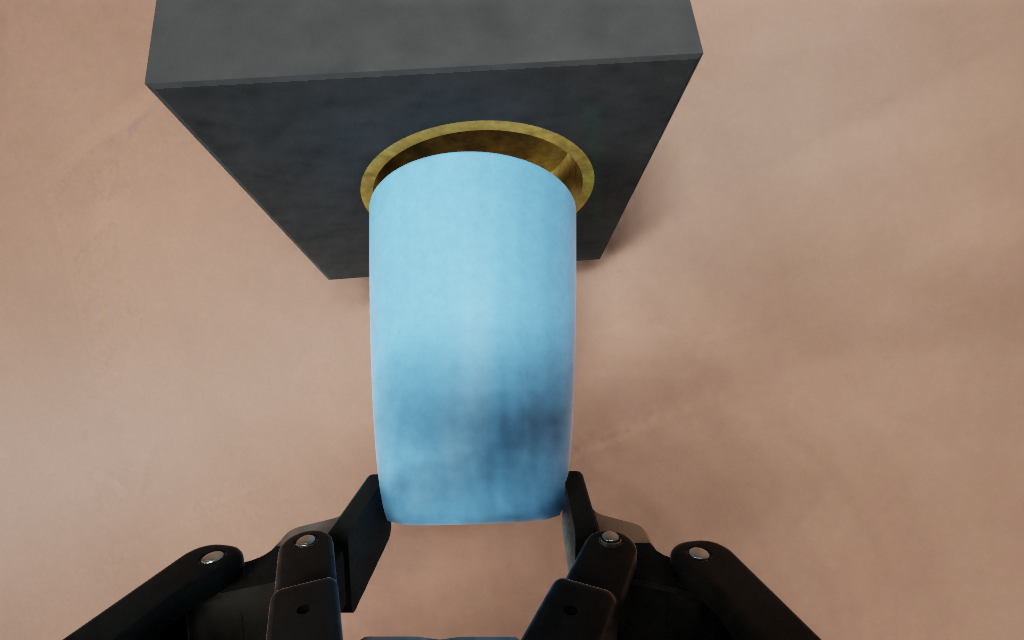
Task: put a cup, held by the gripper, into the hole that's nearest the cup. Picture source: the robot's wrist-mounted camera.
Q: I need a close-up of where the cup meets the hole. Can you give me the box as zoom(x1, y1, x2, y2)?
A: zoom(160, 60, 730, 630)
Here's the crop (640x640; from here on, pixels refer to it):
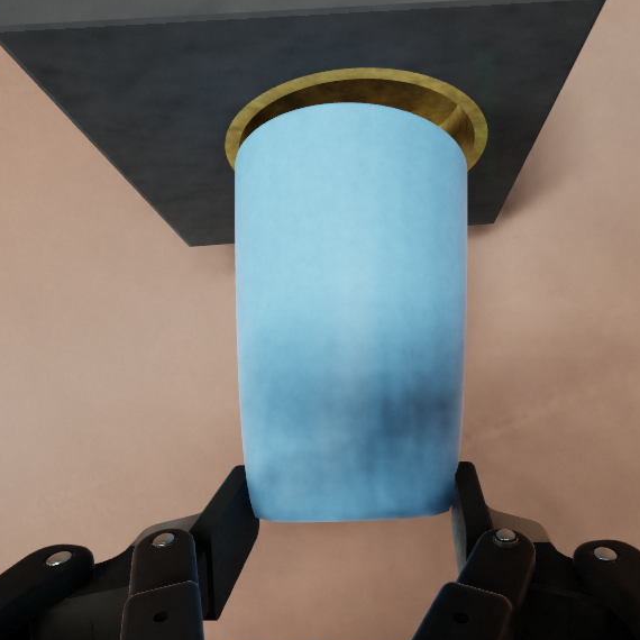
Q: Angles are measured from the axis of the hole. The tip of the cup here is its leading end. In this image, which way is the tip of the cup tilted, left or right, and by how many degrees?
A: Right, 4 degrees
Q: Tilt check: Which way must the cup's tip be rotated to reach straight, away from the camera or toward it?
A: The tip must be rotated 5° toward the camera.
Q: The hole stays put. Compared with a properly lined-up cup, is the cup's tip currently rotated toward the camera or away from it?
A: The tip is rotated 5° away from the camera.
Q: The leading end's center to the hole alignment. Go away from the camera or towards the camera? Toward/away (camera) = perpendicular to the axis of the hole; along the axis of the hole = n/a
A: away
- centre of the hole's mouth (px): (359, 154)
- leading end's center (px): (353, 178)
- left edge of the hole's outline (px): (242, 162)
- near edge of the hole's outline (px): (353, 78)
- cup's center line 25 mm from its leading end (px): (353, 243)
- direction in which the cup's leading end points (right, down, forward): [-0.03, -0.93, 0.36]
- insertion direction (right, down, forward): [-0.09, -0.96, 0.28]
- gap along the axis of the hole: 11 mm
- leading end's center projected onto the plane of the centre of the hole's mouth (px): (350, 151)
